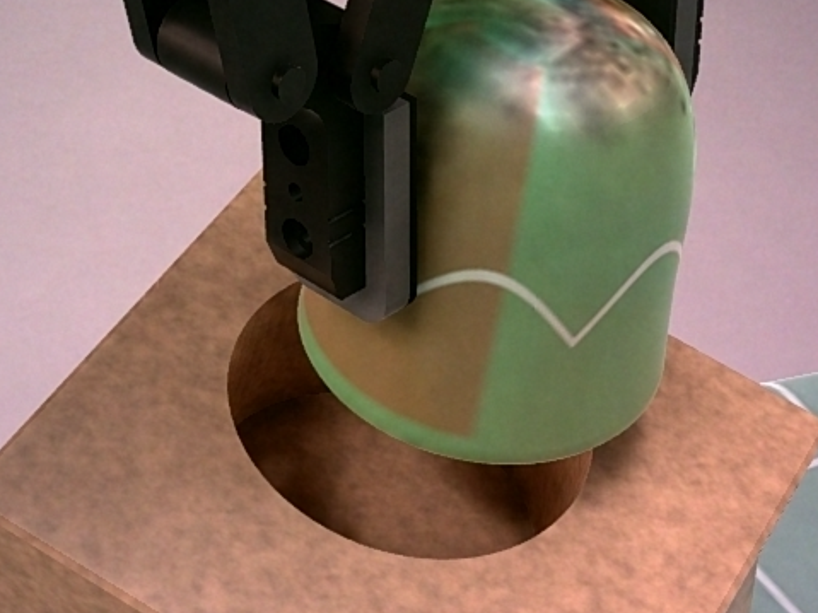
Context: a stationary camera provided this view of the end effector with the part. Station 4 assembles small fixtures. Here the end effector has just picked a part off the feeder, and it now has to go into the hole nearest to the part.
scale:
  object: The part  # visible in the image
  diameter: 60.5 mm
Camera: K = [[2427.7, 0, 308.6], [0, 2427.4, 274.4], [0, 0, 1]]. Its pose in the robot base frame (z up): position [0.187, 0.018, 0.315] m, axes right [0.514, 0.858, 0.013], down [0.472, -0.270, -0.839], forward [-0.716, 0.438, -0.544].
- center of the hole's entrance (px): (412, 404)
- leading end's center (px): (480, 332)
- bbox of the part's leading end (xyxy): [298, 211, 663, 467]
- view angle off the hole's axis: 41 degrees
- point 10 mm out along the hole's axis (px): (426, 366)
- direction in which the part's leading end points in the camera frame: [-0.10, 0.74, 0.67]
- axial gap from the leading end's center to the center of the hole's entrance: 9 mm
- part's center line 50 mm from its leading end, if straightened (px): (562, 116)
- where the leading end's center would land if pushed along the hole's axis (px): (467, 367)
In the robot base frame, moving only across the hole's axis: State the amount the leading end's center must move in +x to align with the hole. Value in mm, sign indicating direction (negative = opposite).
3
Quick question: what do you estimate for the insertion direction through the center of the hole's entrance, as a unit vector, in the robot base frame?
[-0.31, -0.03, -0.95]
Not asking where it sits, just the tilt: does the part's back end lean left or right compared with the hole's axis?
left
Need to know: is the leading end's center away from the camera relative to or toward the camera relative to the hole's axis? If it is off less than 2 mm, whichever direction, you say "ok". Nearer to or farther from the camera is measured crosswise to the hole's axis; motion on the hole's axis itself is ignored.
away
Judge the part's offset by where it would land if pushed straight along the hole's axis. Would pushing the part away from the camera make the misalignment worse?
Yes
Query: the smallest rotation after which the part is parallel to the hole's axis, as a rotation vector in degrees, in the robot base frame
[-2, 7, 0]
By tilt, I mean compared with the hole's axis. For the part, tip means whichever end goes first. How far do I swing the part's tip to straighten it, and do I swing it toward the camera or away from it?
4°, away from the camera
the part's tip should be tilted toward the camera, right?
no
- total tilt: 8 degrees
